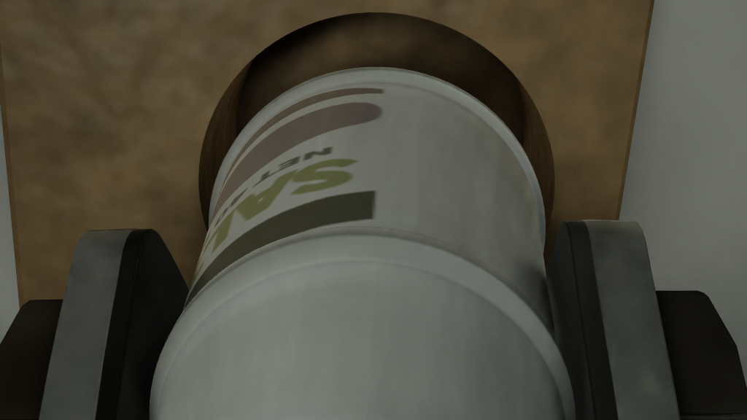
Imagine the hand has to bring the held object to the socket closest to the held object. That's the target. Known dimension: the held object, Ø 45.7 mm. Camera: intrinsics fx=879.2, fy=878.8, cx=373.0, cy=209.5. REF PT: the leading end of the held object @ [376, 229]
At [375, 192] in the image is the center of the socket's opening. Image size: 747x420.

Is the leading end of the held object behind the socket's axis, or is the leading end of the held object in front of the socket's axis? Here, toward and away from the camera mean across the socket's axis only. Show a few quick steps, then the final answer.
Leading end at [376, 229], socket at [375, 192]
Gap along the axis ≈ 3.1 mm
Pushed straight in, it lands at [377, 222]
Its miss has a component of 29.1 px away from the viewer
Scale that way ≈ 6.67 px/mm
Offset = 29.1 / 6.67 = 4.4 mm
So: behind
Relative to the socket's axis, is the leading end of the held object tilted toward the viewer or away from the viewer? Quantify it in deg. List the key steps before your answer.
If it were straight, the held object would be seen about 21° from end-on
It's seen about 22° from end-on
Its rear end leans 22 - 21 = 1° away from the viewer, so its leading end points toward the viewer
So: 1° toward
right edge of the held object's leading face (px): [541, 240]
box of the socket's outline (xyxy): [198, 12, 554, 349]
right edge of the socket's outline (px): [553, 204]
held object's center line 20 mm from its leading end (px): [371, 293]
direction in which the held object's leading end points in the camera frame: [0.03, -0.35, 0.94]
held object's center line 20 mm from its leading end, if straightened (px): [372, 292]
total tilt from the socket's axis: 0°
